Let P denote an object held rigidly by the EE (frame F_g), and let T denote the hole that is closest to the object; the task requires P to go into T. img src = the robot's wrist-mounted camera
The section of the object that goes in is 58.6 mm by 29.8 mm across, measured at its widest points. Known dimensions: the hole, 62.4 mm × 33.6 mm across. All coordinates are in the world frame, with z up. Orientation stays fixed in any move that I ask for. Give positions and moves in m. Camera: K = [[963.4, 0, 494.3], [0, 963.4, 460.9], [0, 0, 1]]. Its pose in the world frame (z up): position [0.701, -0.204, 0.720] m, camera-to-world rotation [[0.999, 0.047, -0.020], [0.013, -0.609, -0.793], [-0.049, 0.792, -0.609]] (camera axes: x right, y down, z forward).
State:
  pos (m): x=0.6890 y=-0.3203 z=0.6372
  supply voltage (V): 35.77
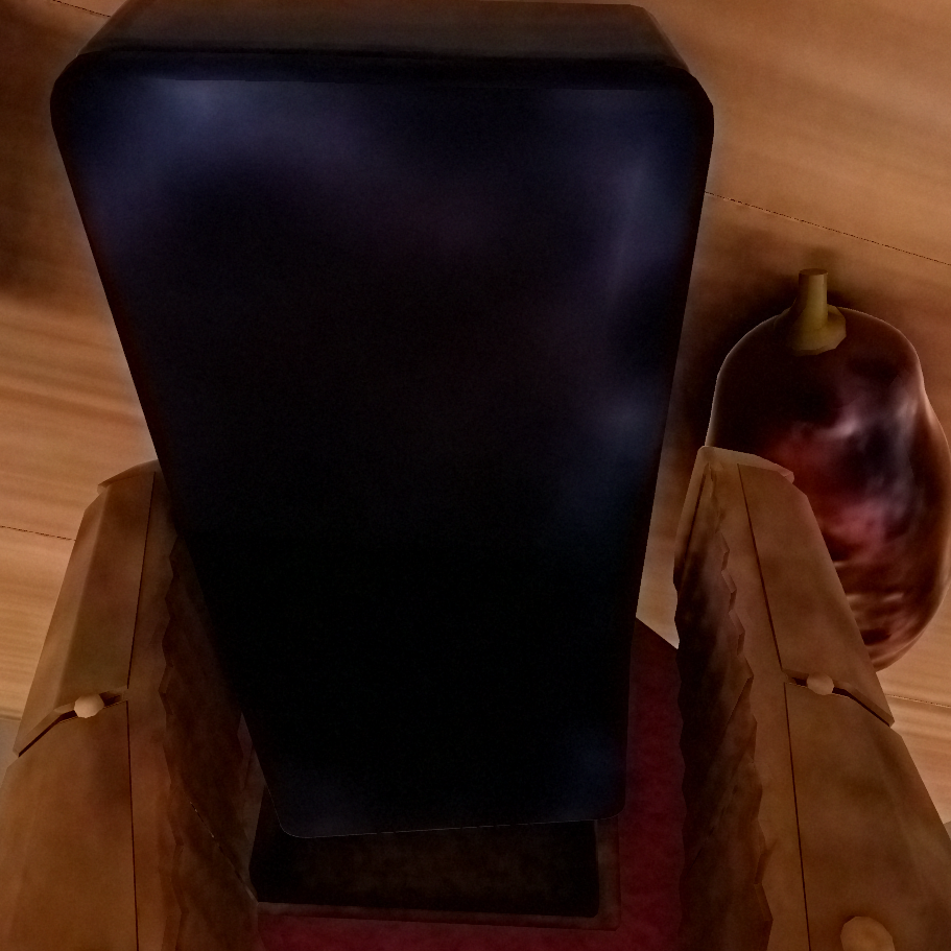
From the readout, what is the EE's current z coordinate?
0.6372

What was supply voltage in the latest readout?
35.77 V

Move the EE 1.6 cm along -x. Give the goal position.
x=0.6730 y=-0.3203 z=0.6372
